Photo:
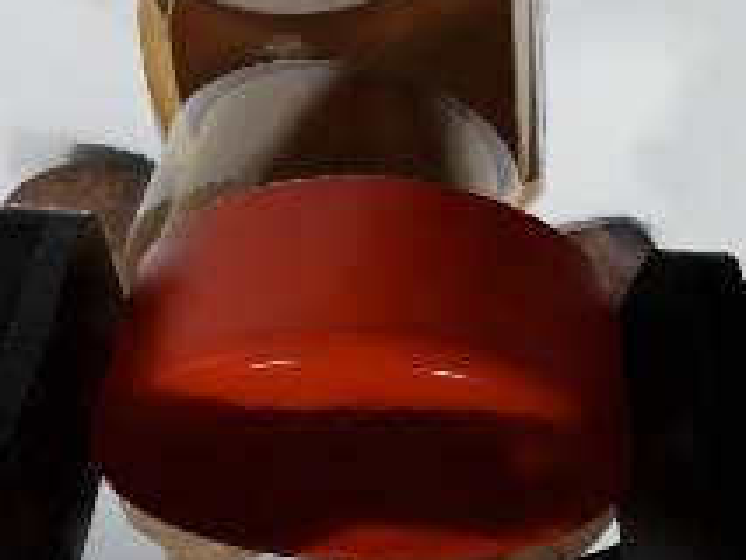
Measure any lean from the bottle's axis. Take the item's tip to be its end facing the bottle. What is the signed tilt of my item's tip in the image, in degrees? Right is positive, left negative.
-3°

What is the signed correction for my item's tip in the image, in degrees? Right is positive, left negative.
3°

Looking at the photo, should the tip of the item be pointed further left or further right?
It should be pointed further right.

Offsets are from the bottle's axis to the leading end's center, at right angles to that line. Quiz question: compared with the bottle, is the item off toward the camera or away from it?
Toward it

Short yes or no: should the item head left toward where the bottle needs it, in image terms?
Yes

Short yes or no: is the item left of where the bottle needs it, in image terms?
No
